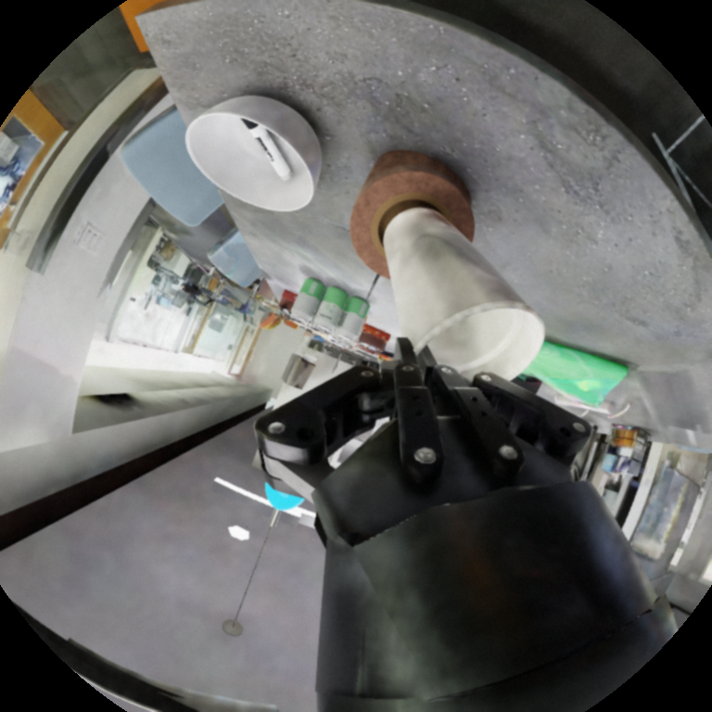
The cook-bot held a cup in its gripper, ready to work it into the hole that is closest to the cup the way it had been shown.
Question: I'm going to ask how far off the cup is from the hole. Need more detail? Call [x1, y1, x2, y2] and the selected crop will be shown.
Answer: [350, 170, 580, 400]
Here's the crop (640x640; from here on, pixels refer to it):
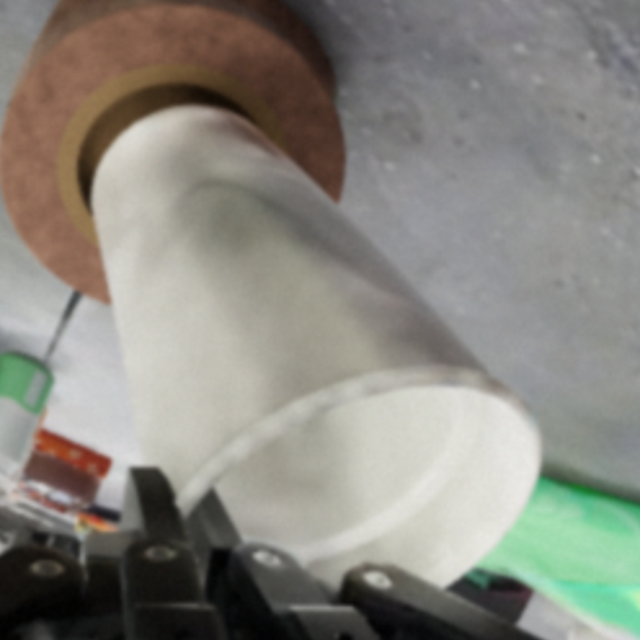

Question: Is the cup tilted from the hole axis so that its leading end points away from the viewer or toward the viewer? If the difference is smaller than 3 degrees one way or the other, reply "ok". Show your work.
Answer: Leading end at (185, 189)
50 mm back along its center line: (231, 271)
If it were straight, that would be at (202, 264)
The difference has a component of 13.5 px away from the viewer
At about 2.91 px/mm, that's 13.5 / 2.91 = 4.6 mm
Its back end leans asin(4.6 / 50) = 5° that way, so its leading end points toward the viewer
Answer: Toward

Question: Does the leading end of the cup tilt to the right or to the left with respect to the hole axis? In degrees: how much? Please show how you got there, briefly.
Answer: Leading end at (185, 189)
50 mm back along its center line: (231, 271)
If it were straight, that would be at (202, 264)
The difference has a component of 27.5 px to the right
At about 3.42 px/mm, that's 27.5 / 3.42 = 8.0 mm
Its back end leans asin(8.0 / 50) = 9° that way, so its leading end points to the left
Answer: Left, 9 degrees
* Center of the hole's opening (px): (174, 173)
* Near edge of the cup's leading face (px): (168, 106)
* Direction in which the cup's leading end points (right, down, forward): [-0.11, -0.78, 0.62]
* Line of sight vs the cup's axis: 33 degrees
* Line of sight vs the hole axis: 25 degrees
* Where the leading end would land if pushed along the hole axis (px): (180, 168)
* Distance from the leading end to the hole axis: 3.0 mm
